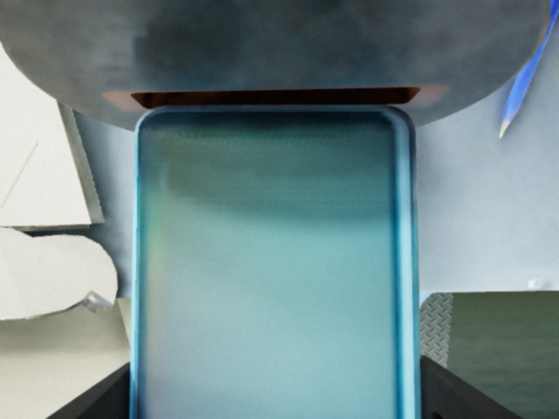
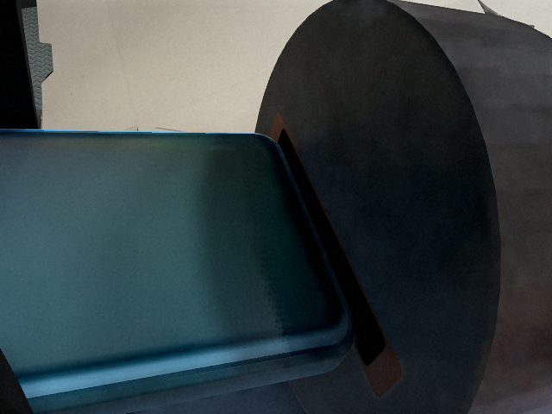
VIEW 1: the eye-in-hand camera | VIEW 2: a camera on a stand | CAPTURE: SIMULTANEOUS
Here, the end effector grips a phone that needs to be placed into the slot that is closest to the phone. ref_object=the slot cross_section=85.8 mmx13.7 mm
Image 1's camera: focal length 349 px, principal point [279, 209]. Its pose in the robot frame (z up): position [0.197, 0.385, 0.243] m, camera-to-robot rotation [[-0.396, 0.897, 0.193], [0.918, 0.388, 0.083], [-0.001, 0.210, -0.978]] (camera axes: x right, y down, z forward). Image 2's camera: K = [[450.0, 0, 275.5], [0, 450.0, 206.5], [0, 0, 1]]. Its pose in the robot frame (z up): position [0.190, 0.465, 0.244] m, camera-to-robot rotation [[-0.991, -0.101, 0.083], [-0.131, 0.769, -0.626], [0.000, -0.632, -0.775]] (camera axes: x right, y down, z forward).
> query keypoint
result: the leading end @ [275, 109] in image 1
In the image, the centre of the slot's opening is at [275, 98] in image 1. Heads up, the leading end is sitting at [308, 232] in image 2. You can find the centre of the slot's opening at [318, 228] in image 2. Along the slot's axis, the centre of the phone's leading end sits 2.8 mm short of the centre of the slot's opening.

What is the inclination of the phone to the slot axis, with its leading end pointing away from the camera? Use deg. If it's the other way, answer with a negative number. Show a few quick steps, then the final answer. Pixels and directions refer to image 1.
If it were straight, the phone would be seen about 71° from end-on
It's seen about 71° from end-on
Its rear end leans 71 - 71 = 0°
Final answer: 0
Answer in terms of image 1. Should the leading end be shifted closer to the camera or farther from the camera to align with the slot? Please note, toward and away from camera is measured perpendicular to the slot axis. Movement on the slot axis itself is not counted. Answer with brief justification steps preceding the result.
Image 1: leading end at [275, 109], slot at [275, 98]
Image 2: leading end at [308, 232], slot at [318, 228]
Let g be the gap along the axis, d the offset away from image 1's camera, and s the offset to the right in image 1
s ≈ -0.1 mm
In image 1 it looks 3.2 mm out along the axis: 0.93 g + 0.36 d = 3.2
In image 2 it looks 1.0 mm across the axis (down is positive): 0.6 d + 0.8 s = 1.0
Solving: g = 2.7 mm, d = 1.8 mm
Final answer: Closer
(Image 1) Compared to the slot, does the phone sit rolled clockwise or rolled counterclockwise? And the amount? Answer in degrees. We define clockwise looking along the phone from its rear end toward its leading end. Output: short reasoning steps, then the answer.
Across its leading end, its midline runs from [154, 109] to [396, 109]
Matched to the slot, that would run from [155, 110] to [396, 109]
So it's rolled about 0°
Final answer: 0°
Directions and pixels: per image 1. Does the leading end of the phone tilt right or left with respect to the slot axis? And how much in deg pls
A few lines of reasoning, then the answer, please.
Leading end at [275, 109]
50 mm back along its center line: [275, 270]
If it were straight, that would be at [278, 270]
The difference has a component of 2.7 px left
At about 3.27 px/mm, that's 2.7 / 3.27 = 0.8 mm
Its rear end leans asin(0.8 / 50) = 1° that way, so its leading end points right
Final answer: Right, 1°
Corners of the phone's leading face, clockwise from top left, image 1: [147, 103], [403, 102], [390, 115], [161, 115]
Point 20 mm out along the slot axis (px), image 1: [276, 162]
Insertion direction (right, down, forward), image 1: [-0.02, -1.00, 0.06]
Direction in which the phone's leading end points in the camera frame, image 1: [0.00, -1.00, 0.05]
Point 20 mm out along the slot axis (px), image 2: [258, 233]
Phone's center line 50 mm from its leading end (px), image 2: [144, 244]
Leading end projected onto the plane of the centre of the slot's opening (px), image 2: [316, 232]
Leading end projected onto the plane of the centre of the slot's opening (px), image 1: [275, 100]
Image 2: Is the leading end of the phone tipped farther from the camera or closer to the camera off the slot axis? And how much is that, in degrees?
Closer, 1°
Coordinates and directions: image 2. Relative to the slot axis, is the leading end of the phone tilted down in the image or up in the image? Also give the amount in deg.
0°
